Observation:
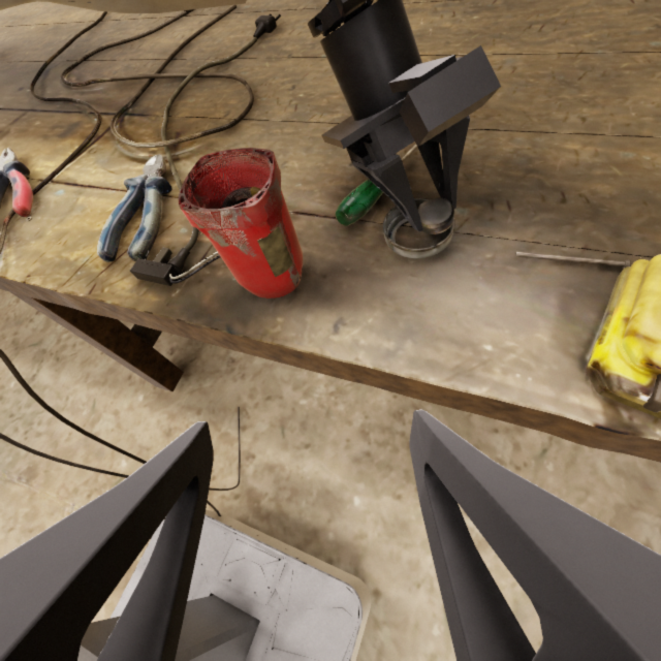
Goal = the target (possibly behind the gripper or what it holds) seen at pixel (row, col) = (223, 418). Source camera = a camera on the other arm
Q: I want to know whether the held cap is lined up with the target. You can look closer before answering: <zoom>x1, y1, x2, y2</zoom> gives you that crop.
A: <zoom>340, 100, 520, 280</zoom>
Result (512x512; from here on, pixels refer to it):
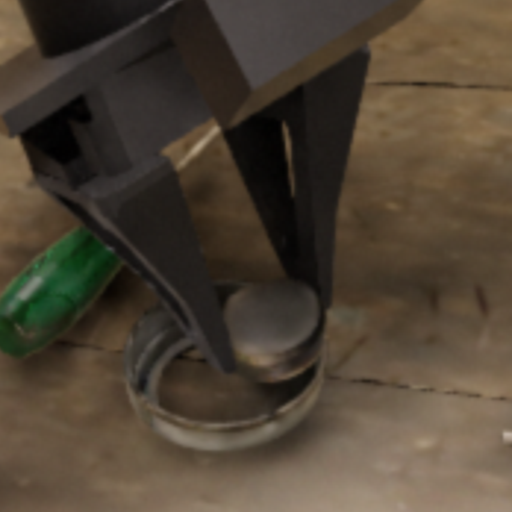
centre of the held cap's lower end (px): (272, 340)
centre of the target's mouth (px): (223, 349)
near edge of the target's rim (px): (218, 422)
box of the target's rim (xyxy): [129, 283, 322, 422]
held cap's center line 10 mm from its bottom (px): (269, 318)
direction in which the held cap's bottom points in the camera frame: [0.31, 0.39, 0.86]
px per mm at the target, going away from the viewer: 2.4
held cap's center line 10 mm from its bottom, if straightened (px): (274, 315)
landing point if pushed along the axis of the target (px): (271, 351)
